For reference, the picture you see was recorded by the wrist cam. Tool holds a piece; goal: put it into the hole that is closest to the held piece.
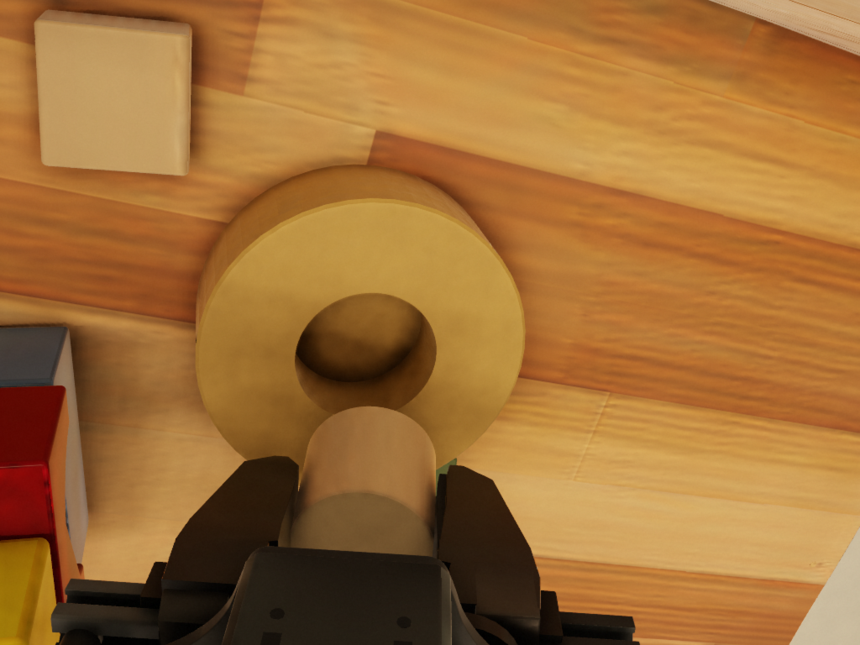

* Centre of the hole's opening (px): (366, 358)
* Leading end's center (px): (371, 458)
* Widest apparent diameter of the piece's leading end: 129 px
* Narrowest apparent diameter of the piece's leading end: 102 px
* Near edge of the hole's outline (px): (348, 296)
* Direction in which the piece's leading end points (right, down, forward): [0.01, -0.49, 0.87]
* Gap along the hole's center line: 16.2 mm
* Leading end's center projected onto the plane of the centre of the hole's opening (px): (360, 419)
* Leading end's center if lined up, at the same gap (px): (378, 393)
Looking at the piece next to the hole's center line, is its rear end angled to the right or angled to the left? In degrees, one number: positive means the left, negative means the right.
13.2
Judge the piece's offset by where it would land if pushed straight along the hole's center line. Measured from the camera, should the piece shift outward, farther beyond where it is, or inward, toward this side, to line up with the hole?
Inward
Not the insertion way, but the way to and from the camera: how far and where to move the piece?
16.0 mm closer to the camera
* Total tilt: 13.2°
